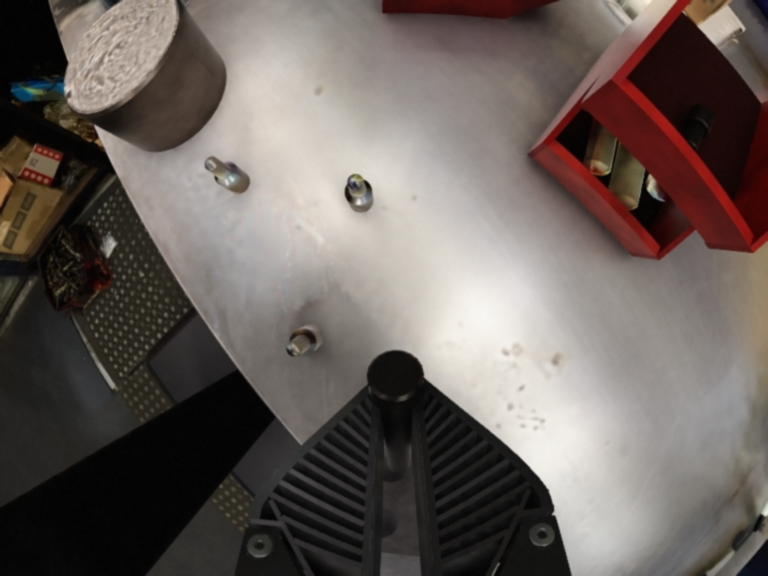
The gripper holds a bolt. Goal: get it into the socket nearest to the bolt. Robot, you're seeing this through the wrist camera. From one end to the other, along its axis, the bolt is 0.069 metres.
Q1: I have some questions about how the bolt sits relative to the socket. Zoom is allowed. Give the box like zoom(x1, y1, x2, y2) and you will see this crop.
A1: zoom(320, 380, 460, 520)
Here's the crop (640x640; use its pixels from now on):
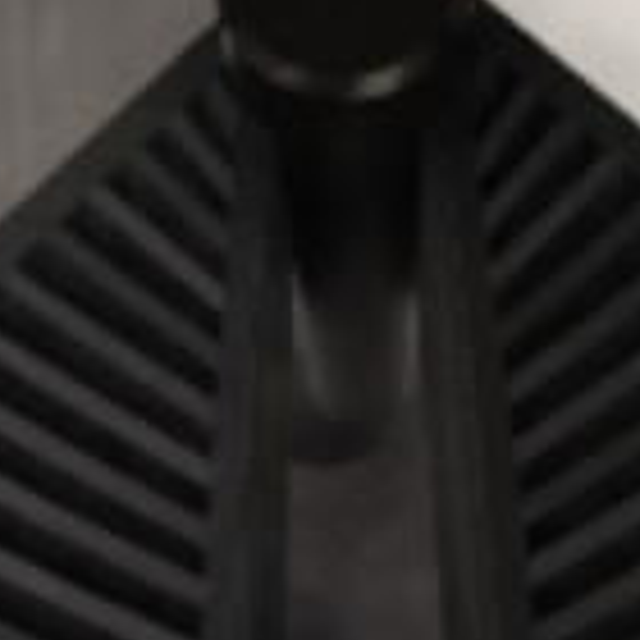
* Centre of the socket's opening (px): x=320, y=406
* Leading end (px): x=362, y=382
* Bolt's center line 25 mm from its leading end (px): x=358, y=284
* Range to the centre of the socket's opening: 14.6 cm
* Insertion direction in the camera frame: [-0.01, 0.93, 0.37]
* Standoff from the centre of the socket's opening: 3.5 mm
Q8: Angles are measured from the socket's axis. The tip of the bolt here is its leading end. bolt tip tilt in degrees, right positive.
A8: 2
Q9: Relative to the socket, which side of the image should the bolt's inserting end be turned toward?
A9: Left
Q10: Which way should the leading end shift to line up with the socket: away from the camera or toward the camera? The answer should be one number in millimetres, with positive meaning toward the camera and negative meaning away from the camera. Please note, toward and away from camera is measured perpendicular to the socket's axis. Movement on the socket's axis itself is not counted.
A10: -0.2
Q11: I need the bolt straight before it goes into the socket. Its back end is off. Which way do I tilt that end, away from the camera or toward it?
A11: Away from the camera.
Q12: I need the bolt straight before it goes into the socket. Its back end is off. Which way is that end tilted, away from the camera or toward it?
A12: Toward the camera.
